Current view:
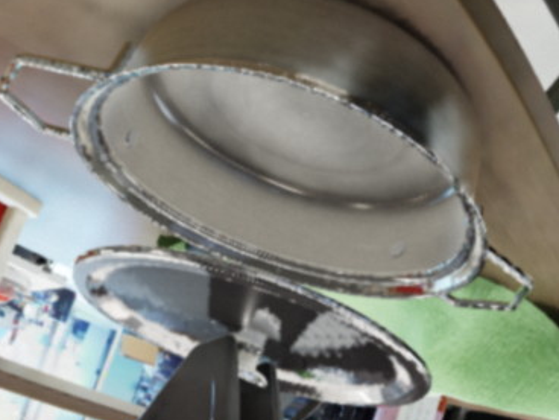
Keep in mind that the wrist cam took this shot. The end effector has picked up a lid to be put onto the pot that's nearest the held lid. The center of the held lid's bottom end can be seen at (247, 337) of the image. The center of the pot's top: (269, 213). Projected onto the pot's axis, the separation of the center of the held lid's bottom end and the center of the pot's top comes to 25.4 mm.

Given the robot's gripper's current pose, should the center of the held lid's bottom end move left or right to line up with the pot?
Left
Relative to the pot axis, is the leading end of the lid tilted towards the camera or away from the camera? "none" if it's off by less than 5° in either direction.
Away
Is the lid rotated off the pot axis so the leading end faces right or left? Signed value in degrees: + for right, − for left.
-1
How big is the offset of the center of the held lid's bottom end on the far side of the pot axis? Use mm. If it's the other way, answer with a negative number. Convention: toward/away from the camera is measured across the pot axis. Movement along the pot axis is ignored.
24
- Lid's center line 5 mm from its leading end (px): (241, 354)
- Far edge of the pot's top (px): (252, 269)
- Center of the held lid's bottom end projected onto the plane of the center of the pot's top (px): (278, 251)
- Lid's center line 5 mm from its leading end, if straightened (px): (241, 354)
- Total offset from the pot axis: 24 mm
